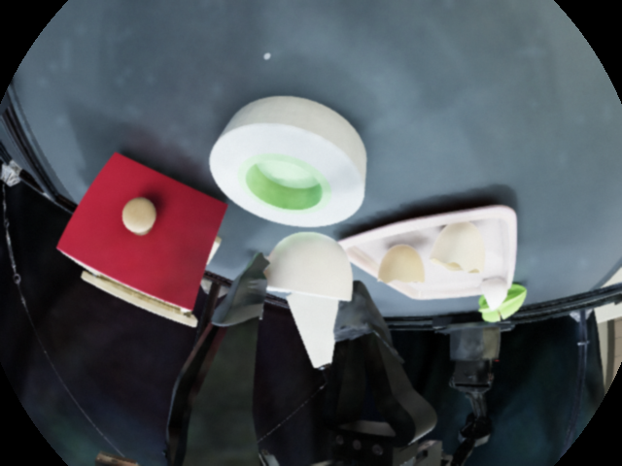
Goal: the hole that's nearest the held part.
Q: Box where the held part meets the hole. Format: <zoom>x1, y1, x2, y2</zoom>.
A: <zoom>180, 110, 420, 350</zoom>
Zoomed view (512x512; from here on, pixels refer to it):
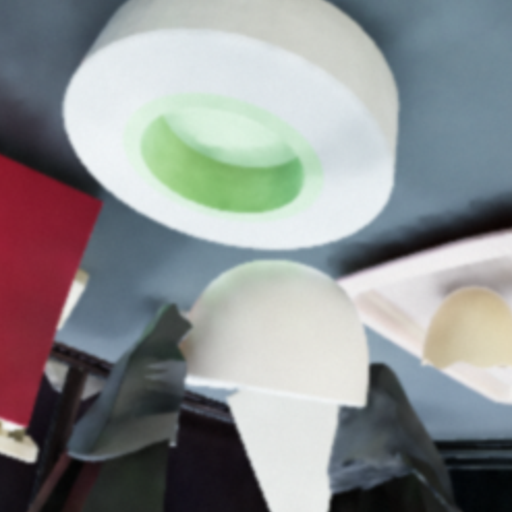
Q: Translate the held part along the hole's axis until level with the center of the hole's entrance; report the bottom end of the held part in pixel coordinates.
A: (307, 176)
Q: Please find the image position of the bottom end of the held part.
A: (288, 266)
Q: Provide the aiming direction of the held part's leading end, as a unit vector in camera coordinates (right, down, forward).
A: [0.17, -0.95, 0.27]
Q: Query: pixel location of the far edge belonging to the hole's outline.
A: (215, 209)
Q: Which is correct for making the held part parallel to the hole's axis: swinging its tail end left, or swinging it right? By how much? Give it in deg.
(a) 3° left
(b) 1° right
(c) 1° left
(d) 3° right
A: a
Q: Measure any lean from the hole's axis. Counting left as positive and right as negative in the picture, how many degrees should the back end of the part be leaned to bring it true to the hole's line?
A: 3°
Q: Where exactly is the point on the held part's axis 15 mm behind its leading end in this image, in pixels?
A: (276, 336)
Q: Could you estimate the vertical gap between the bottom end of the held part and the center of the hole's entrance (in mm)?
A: 23.7
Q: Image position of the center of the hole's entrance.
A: (220, 167)
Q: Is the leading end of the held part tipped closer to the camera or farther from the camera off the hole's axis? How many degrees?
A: 10° closer
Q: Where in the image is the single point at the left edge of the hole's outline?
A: (140, 148)
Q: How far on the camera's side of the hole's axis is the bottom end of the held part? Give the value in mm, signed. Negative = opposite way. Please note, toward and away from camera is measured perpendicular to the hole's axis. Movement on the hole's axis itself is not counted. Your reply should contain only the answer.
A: 5.2
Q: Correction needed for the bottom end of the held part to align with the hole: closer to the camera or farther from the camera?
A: Farther
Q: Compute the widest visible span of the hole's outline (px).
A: 169
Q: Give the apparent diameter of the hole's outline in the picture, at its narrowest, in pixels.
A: 97
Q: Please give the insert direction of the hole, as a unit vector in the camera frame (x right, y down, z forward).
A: [0.19, -0.88, 0.43]
